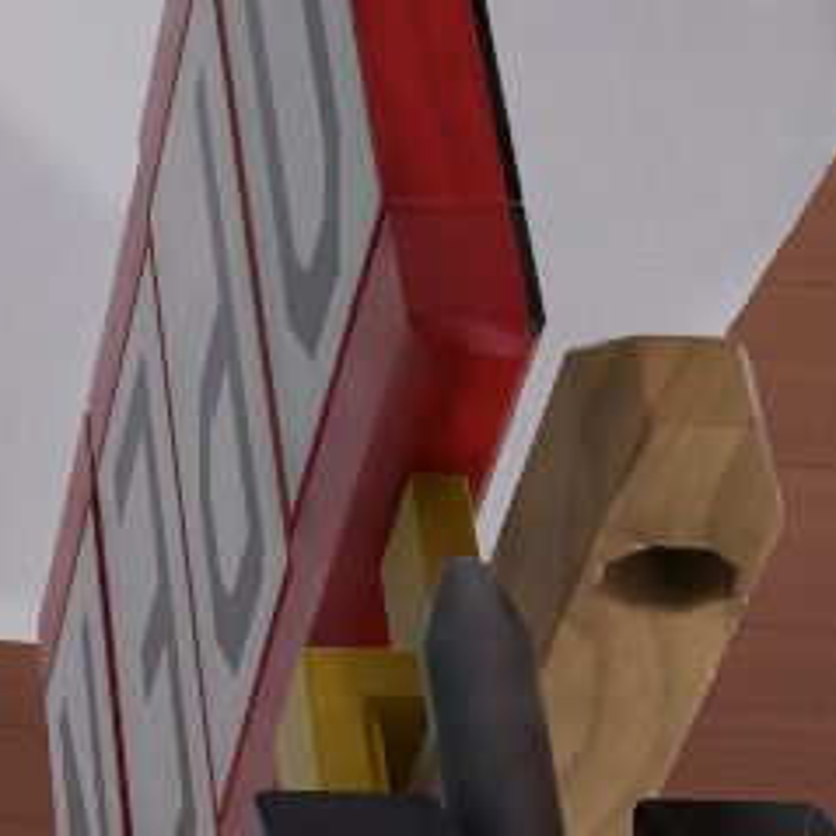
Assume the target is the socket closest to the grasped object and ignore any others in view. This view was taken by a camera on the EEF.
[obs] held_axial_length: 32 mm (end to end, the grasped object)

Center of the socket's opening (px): (666, 579)
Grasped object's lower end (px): (463, 561)
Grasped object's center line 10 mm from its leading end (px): (496, 775)
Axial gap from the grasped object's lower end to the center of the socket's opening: 1.6 mm
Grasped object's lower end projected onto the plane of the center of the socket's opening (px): (458, 529)
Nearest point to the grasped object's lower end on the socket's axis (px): (672, 611)
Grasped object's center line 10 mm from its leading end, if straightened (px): (498, 769)

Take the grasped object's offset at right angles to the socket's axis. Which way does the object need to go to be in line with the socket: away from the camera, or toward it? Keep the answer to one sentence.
It needs to go away from the camera.

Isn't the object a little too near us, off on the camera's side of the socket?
Yes

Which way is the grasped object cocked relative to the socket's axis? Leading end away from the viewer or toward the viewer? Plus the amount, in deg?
4 degrees toward

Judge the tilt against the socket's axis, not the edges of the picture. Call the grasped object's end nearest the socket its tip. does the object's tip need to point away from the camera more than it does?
yes
